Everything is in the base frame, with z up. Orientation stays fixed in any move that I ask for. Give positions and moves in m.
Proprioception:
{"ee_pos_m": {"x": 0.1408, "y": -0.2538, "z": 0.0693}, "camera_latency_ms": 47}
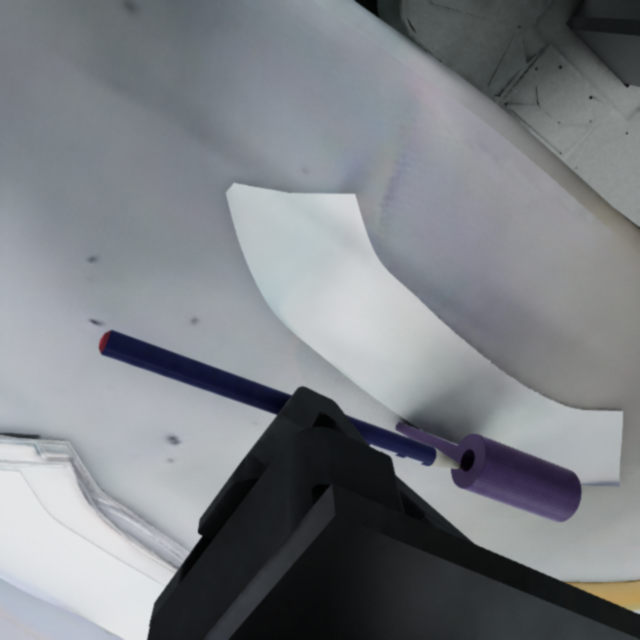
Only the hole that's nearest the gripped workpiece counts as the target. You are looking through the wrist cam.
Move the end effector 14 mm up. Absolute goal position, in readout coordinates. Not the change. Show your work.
Now at {"x": 0.1408, "y": -0.2538, "z": 0.0693}
Move by {"x": 0.0000, "y": 0.0000, "z": 0.0140}
x: 0.1408 + 0.0000 = 0.1408
y: -0.2538 + 0.0000 = -0.2538
z: 0.0693 + 0.0140 = 0.0833
=> {"x": 0.1408, "y": -0.2538, "z": 0.0833}
